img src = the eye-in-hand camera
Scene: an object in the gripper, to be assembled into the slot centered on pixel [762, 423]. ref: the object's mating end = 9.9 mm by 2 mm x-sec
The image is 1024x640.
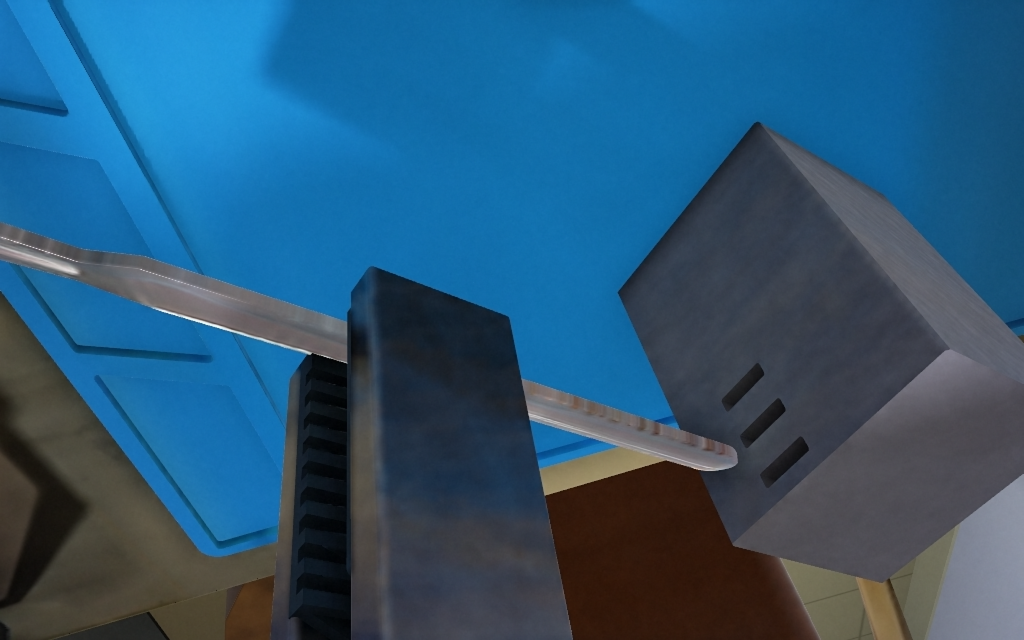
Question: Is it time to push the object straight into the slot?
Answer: Not yet. Turn the object 24.9° anticlockwise, as seen from its back end. Move the object 9.2 mm toward the top of the picture and 2.0 mm toward the viewer. Then guide it straight in.

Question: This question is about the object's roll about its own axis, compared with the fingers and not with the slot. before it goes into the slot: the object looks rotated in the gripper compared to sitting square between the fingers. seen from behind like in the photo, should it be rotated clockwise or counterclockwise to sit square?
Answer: counterclockwise

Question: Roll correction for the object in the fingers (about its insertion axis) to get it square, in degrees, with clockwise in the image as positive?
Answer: -17.7°

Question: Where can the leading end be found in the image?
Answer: (729, 463)

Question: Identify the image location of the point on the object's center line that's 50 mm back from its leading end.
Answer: (511, 396)

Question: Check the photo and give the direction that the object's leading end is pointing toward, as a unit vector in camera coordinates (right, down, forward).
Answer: [0.82, 0.30, 0.48]

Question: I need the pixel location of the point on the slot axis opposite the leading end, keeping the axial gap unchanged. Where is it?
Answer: (751, 419)

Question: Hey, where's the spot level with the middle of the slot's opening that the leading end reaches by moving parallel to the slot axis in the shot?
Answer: (740, 467)
